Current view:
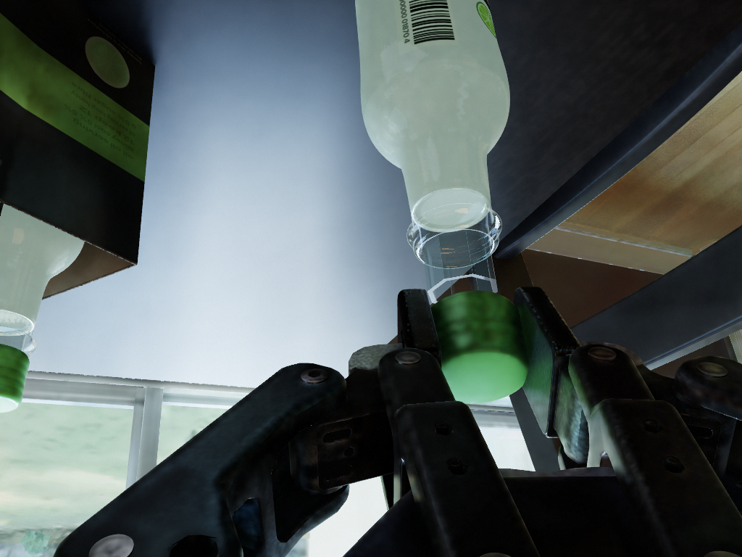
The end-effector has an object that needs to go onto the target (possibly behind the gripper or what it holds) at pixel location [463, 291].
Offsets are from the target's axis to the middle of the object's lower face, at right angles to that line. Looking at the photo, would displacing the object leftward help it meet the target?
Yes
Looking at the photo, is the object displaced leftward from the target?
No
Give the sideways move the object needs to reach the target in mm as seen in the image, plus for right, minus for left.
-1 mm
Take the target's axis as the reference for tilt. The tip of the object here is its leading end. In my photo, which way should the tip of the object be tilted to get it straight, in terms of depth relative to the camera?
Toward the camera
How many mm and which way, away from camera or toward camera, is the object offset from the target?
10 mm toward the camera.
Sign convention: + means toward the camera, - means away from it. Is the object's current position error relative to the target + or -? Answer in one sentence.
The error is +.
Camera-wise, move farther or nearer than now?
Farther
